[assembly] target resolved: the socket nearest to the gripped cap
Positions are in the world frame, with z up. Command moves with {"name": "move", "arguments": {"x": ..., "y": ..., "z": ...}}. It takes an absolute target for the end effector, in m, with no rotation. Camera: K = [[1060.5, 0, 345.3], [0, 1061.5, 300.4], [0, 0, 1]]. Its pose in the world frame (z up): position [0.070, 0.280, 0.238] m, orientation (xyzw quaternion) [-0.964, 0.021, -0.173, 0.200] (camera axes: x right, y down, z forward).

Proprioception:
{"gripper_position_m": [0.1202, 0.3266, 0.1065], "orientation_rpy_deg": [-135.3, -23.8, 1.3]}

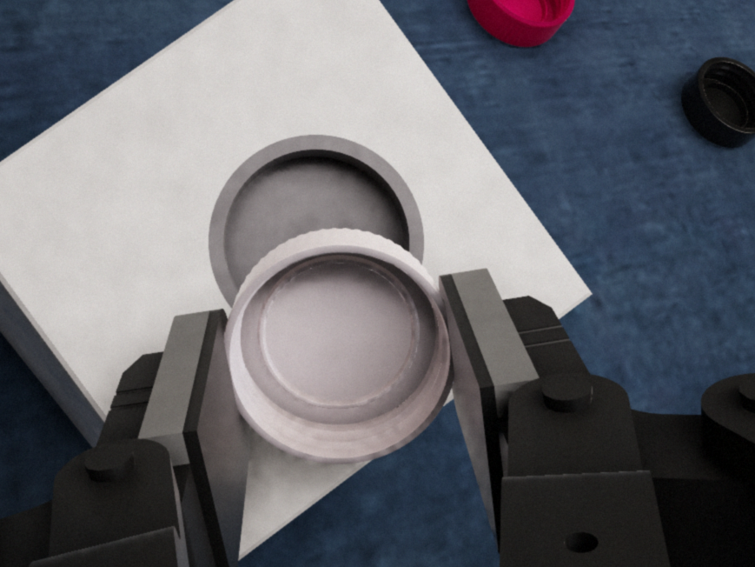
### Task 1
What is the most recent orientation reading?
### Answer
[-135.3, -23.8, 1.3]
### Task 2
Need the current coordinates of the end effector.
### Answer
[0.1202, 0.3266, 0.1065]
